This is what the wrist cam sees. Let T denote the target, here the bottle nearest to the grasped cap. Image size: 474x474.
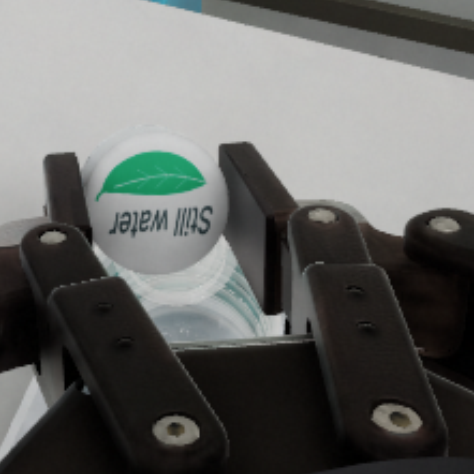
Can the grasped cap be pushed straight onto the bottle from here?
No. Tilt the grasped cap's top 8° left and 31° away from the camera, pivoting on its bottom. Move the grasped cap 5 mm right and 2 mm toward the camera. Then guide it straight on.
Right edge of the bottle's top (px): (226, 213)
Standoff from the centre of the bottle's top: 10 mm
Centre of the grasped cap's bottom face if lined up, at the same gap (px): (171, 202)
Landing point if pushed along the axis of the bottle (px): (148, 211)
